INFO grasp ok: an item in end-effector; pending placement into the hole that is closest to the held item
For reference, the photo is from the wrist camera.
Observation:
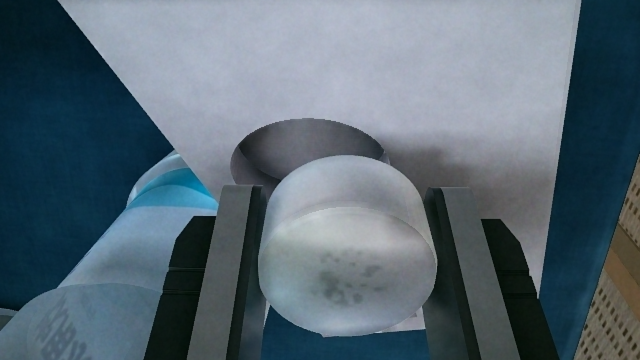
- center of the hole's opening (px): (310, 173)
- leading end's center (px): (344, 222)
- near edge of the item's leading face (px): (347, 154)
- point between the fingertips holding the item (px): (345, 245)
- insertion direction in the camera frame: [0.02, -0.80, 0.60]
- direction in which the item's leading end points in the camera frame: [0.02, -0.55, 0.83]
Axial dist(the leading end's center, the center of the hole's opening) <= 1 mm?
no
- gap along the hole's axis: 11.6 mm
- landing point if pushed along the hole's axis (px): (344, 173)
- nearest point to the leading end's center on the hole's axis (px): (308, 222)
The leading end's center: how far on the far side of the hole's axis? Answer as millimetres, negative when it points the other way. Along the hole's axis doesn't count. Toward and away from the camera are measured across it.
-0.1
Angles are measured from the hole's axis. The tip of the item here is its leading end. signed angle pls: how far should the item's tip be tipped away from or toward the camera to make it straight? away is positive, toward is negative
-20°
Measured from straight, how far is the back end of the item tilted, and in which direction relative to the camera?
20°, toward the camera
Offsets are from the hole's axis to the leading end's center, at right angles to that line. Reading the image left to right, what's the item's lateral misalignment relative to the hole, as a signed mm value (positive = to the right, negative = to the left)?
+6.9 mm
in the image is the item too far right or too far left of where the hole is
too far right
